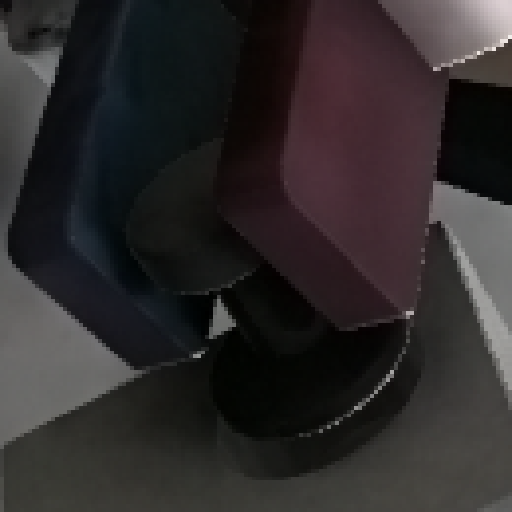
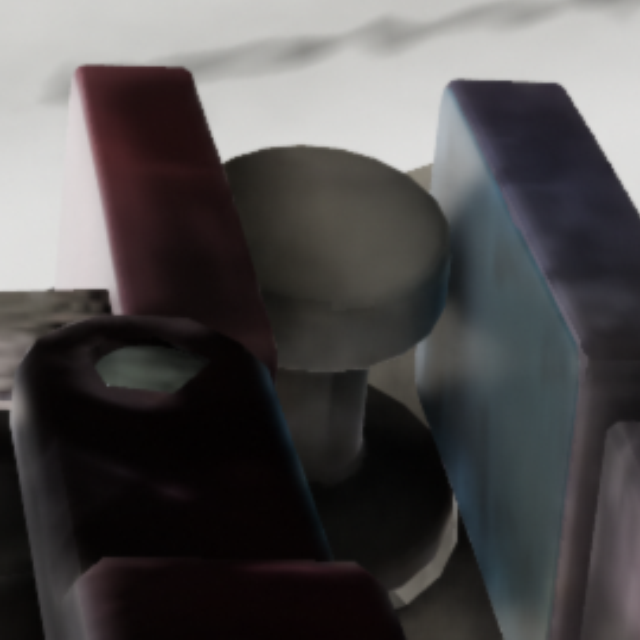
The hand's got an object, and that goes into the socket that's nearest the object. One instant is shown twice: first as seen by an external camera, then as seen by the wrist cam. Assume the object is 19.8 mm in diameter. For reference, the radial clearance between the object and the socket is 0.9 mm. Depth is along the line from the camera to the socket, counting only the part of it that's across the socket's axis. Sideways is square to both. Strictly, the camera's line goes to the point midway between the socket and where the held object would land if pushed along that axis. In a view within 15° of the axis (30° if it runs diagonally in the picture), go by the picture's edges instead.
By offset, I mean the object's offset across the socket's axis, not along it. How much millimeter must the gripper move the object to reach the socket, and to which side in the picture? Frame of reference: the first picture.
1.1 mm to the left

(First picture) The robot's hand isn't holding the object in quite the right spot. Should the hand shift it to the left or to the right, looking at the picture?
It should shift it to the left.

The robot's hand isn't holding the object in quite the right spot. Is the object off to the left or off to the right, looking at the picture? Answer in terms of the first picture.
It's off to the right.

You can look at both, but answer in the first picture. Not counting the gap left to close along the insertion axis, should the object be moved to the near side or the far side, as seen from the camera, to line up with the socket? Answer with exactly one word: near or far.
near
